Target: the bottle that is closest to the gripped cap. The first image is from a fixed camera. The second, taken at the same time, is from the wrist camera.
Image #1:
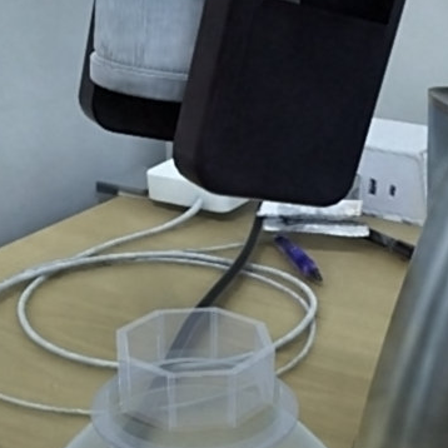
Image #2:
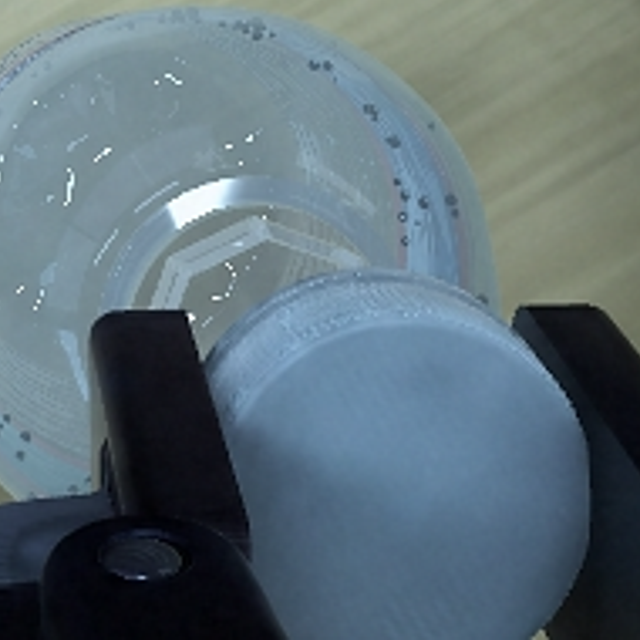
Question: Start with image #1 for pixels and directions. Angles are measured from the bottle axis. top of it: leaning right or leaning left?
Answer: right

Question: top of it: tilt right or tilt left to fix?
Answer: left

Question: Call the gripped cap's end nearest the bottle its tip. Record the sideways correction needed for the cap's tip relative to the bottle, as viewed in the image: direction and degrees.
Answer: Right, 4°

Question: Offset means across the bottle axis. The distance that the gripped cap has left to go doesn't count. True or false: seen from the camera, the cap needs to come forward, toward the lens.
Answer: True

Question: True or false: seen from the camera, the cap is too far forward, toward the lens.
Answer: False

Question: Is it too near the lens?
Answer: No

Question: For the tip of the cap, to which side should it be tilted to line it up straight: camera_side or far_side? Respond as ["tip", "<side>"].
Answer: ["tip", "far_side"]

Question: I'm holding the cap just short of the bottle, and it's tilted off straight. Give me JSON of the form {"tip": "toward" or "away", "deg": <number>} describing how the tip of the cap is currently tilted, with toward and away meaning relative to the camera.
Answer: {"tip": "toward", "deg": 2}

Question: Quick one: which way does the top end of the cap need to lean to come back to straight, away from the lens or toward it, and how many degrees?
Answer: Toward the lens, 2°

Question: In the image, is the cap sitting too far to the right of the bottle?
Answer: Yes

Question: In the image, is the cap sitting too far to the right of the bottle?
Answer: Yes
